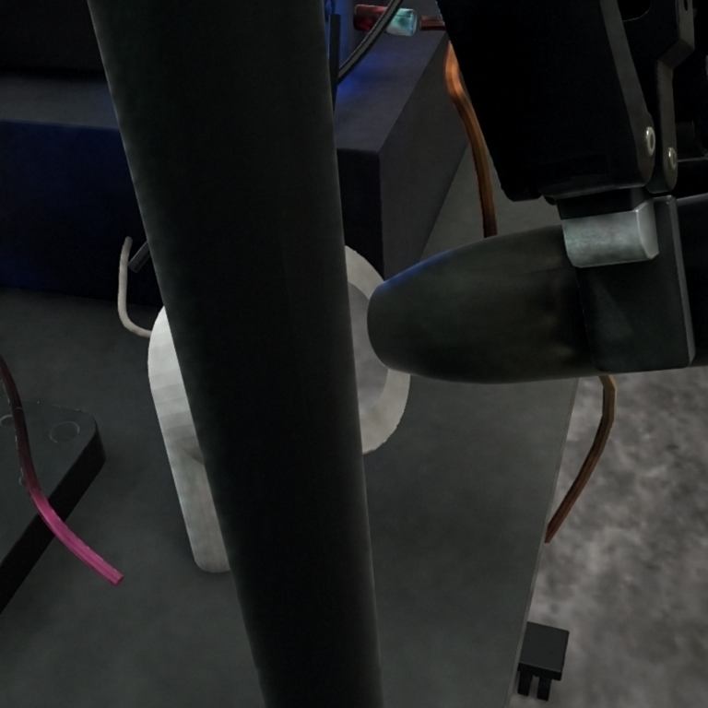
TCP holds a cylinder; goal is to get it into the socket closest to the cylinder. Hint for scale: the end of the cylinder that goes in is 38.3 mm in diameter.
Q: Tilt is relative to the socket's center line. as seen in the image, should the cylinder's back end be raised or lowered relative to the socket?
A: it should be raised.

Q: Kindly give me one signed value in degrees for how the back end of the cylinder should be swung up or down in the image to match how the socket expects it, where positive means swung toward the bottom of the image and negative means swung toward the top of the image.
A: -5°

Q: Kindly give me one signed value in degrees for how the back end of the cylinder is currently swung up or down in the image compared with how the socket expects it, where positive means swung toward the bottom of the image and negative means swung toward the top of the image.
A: +5°

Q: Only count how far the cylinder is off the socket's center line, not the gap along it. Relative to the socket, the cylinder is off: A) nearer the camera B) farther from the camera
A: B

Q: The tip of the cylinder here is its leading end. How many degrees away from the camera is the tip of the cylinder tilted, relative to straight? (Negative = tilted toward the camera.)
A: -5°

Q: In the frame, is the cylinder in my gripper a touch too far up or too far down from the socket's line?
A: up

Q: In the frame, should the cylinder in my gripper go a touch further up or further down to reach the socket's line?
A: down
